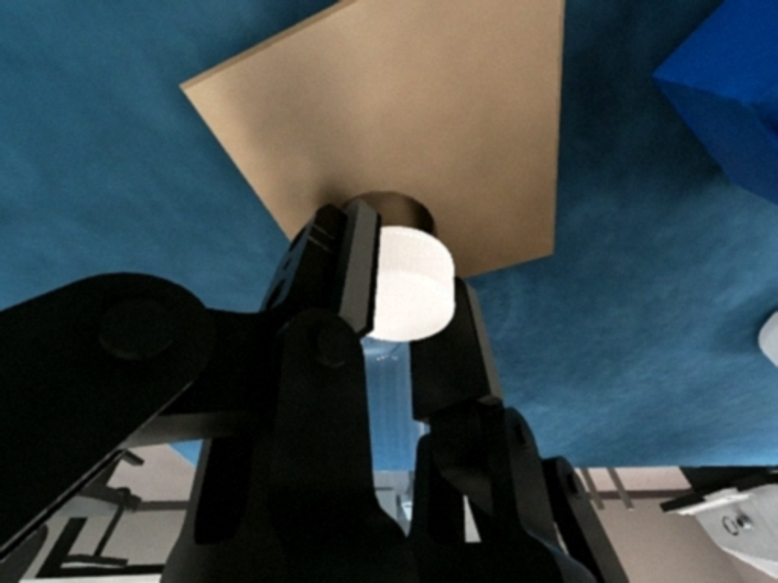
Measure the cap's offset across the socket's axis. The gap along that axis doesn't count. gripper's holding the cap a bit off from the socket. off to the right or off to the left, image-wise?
to the right
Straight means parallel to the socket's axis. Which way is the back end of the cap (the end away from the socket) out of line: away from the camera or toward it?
Away from the camera
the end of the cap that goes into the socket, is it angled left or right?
right
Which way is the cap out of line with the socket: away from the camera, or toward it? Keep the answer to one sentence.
It is out of line away from the camera.
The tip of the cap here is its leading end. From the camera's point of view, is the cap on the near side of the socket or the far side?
The far side.
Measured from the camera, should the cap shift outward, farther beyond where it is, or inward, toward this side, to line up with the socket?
Inward
